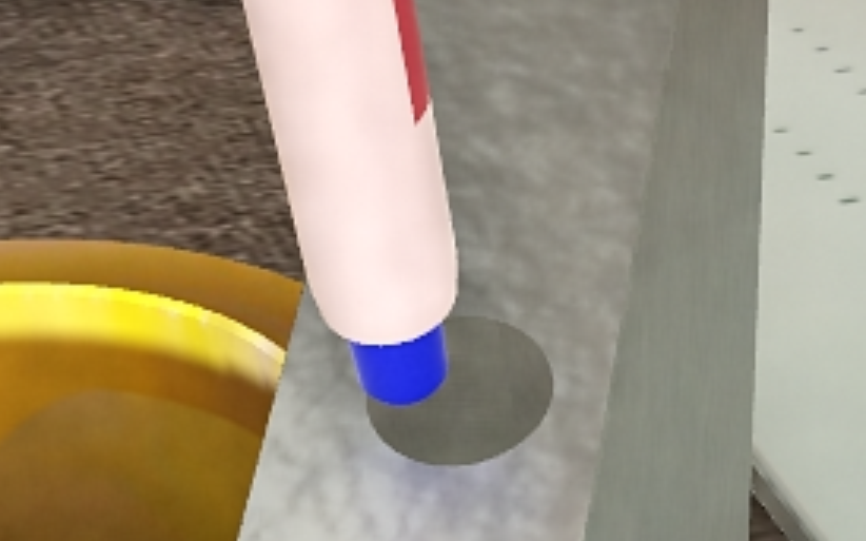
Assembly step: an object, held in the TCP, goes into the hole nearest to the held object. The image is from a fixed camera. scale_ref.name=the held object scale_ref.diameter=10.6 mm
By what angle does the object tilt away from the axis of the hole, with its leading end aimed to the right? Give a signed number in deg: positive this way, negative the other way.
-2

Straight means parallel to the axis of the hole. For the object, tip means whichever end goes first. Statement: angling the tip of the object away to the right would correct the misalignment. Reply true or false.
true

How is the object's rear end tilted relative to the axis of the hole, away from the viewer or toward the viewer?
away

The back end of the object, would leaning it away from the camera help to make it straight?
No
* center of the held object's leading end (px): x=404, y=377
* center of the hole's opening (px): x=459, y=389
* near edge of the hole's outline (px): x=477, y=463
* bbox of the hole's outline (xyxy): [365, 316, 553, 466]
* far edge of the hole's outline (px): x=442, y=318
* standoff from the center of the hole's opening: 3 mm
